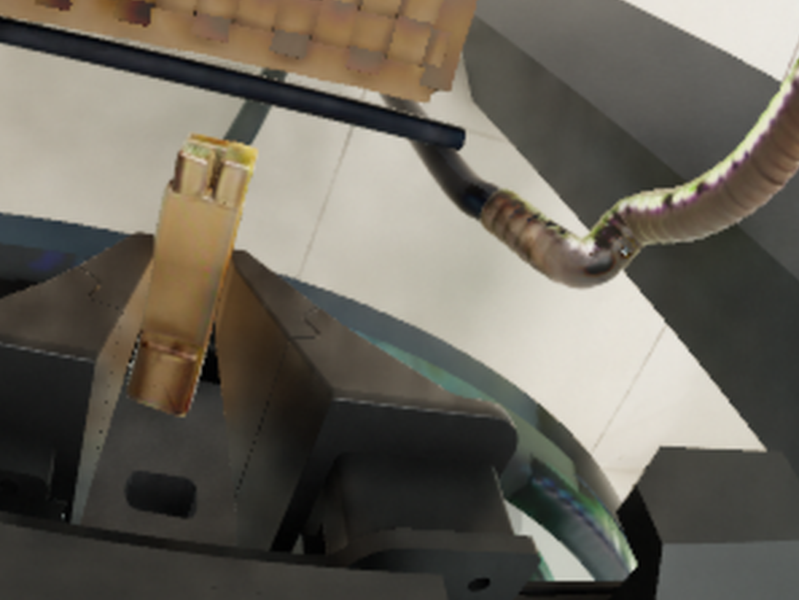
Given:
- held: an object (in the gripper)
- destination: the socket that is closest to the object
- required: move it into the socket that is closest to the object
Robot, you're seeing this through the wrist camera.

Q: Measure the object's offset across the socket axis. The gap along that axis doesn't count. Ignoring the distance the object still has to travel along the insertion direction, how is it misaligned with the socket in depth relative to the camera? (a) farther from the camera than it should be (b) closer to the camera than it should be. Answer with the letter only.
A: b

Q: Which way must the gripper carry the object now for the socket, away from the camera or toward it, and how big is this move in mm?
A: Away from the camera, 1.7 mm.

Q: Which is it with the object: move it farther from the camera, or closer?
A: Move it farther from the camera, 1.7 mm.

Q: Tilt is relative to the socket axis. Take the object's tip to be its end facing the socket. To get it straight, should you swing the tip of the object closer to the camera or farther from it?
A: closer

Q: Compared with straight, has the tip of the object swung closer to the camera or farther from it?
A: farther

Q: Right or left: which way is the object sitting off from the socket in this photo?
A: left

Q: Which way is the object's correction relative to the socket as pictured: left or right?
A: Right

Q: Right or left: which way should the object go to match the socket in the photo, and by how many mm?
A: Right, 5.8 mm
